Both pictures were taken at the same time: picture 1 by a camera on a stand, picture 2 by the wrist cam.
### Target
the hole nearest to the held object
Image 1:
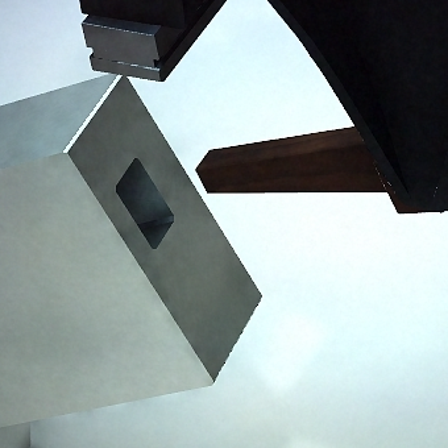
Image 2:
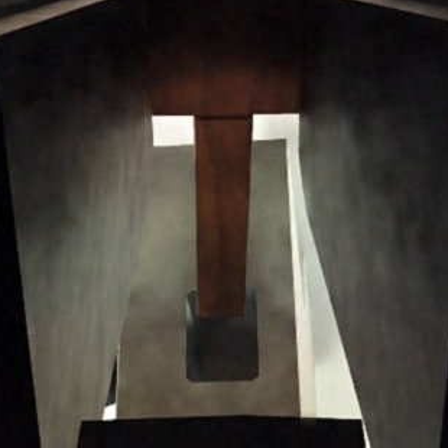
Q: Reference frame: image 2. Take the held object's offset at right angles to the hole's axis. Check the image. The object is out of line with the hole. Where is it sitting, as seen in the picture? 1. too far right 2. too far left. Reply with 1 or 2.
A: 1
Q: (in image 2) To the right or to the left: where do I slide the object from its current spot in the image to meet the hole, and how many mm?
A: To the left, 0.8 mm
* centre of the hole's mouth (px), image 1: (145,203)
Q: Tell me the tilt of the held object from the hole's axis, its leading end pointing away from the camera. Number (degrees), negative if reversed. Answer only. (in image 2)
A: -5
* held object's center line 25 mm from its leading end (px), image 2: (221,173)
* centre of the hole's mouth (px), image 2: (221,334)
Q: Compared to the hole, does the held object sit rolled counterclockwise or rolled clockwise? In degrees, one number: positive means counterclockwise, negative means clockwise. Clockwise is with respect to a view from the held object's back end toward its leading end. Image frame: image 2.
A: 1
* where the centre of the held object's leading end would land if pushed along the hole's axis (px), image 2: (232,359)
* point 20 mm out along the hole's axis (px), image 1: (236,180)
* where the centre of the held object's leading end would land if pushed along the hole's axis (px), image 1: (131,191)
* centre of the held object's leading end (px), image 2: (220,300)
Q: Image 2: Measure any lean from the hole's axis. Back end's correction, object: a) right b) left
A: b
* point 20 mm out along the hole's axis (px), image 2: (206,261)
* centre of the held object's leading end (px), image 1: (207,171)
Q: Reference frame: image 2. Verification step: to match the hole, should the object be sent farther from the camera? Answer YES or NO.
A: YES
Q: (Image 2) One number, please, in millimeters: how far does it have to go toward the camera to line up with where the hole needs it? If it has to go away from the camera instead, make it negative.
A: -4.1 mm
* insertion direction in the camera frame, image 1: [-0.83, 0.19, 0.53]
